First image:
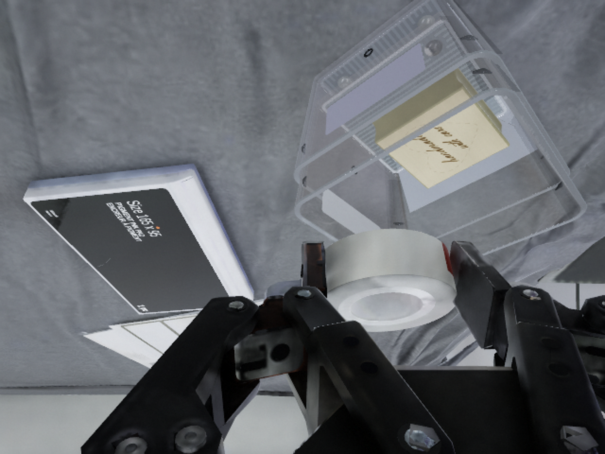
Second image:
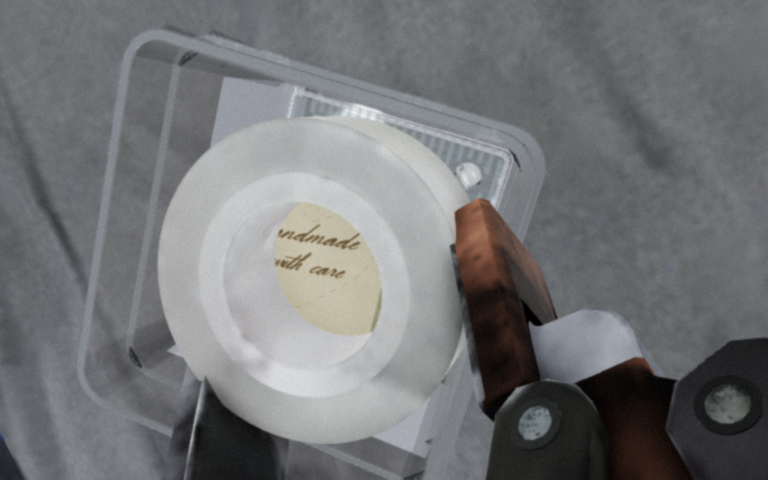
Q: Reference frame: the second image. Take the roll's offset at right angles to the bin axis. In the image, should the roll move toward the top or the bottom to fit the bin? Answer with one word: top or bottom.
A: bottom
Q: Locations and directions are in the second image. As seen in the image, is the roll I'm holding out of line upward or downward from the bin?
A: upward
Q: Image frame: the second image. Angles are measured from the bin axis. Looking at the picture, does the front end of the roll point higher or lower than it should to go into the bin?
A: lower
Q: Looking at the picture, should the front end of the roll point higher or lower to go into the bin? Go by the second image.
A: higher
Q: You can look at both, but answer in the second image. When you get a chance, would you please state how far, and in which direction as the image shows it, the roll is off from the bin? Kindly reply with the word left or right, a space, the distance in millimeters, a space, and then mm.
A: right 27.5 mm
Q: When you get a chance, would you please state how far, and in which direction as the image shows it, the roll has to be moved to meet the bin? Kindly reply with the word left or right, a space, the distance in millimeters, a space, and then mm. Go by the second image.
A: left 27.5 mm
